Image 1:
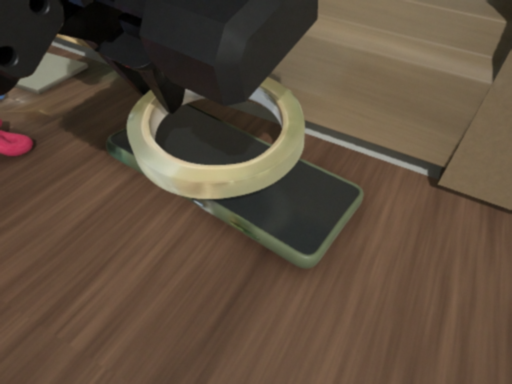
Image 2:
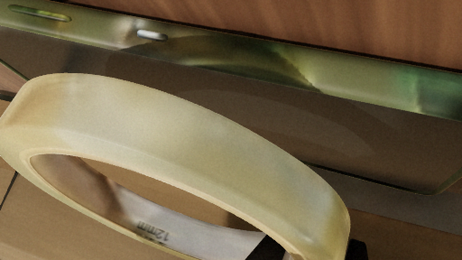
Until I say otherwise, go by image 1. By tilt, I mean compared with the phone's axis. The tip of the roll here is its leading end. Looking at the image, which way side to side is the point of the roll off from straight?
Right
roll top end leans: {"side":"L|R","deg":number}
{"side":"L","deg":7}
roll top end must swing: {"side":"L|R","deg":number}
{"side":"R","deg":7}
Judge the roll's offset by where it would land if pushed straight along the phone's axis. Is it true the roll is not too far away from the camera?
Yes
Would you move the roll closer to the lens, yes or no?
No
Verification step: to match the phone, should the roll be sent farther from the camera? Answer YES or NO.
YES
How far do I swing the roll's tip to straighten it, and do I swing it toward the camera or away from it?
9°, toward the camera
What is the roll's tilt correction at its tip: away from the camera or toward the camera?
The tip needs 9° toward the camera.
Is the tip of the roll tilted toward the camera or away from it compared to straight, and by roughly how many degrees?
Away from the camera, 9°
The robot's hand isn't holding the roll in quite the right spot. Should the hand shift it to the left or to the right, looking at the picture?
It should shift it to the right.
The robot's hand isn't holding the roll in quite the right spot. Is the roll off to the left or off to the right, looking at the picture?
It's off to the left.
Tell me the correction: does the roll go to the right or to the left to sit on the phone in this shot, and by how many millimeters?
To the right, 7.7 millimeters
